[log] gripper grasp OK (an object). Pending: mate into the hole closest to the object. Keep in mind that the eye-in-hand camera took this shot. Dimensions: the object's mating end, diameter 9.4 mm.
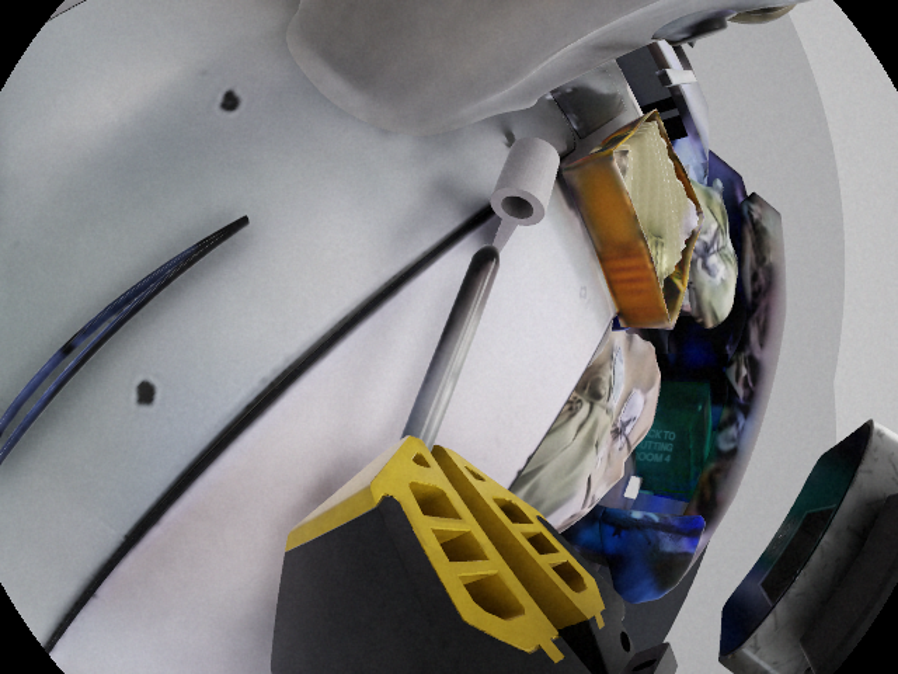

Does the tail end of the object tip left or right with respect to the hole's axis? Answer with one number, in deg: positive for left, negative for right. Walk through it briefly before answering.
Leading end at (490,249)
50 mm back along its center line: (435,393)
If it were straight, that would be at (436,393)
The difference has a component of 0.7 px left
At about 3.51 px/mm, that's 0.7 / 3.51 = 0.2 mm
Its tail end leans asin(0.2 / 50) = 0° that way
Answer: 0
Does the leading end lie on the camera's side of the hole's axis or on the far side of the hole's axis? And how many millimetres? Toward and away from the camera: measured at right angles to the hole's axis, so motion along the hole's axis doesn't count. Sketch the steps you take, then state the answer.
Leading end at (490,249), hole at (517,207)
Gap along the axis ≈ 17.8 mm
Pushed straight in, it lands at (505,210)
Its miss has a component of 6.6 px away from the camera
Scale that way ≈ 1.77 px/mm
Offset = 6.6 / 1.77 = 3.7 mm
Answer: 3.7 mm to the far side
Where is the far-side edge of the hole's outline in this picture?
(513,217)
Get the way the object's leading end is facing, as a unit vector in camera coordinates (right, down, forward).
[0.35, -0.90, 0.26]
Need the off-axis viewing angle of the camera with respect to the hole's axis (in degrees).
50
